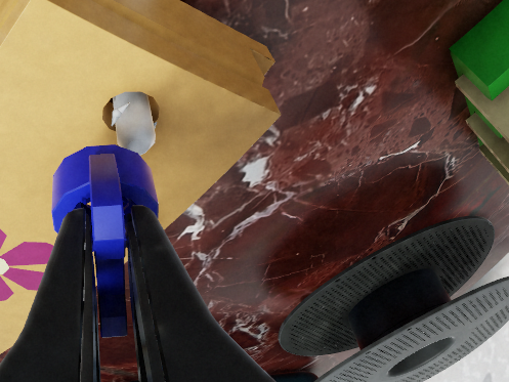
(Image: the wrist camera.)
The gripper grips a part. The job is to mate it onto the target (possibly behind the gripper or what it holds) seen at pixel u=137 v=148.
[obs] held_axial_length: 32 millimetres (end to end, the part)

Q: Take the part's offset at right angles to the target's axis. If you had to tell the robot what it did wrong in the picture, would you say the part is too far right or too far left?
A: I'd say it's too far left.
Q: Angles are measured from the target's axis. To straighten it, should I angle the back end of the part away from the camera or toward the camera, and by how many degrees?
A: Away from the camera, 6 degrees
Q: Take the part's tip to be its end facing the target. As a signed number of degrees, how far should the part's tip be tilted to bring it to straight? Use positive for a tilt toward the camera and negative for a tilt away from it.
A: +6°
